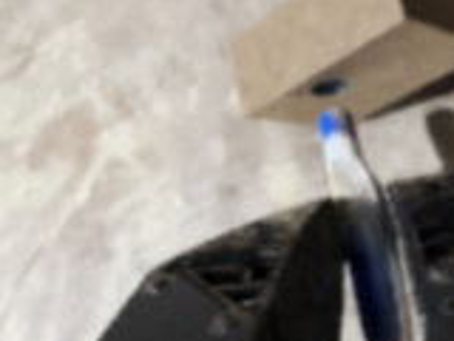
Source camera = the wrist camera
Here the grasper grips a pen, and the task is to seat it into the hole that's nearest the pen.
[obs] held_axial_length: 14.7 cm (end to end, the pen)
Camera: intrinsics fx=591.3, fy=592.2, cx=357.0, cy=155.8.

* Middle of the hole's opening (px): [329, 88]
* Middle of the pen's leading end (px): [334, 111]
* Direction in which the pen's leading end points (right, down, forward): [-0.20, -0.88, 0.43]
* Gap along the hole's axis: 6 mm
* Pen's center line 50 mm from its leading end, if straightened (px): [379, 302]
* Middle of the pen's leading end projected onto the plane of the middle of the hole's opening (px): [329, 90]

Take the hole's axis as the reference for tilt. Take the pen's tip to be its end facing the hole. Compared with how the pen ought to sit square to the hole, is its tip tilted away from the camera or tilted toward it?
Away from the camera

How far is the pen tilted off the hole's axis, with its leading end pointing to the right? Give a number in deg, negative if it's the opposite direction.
1
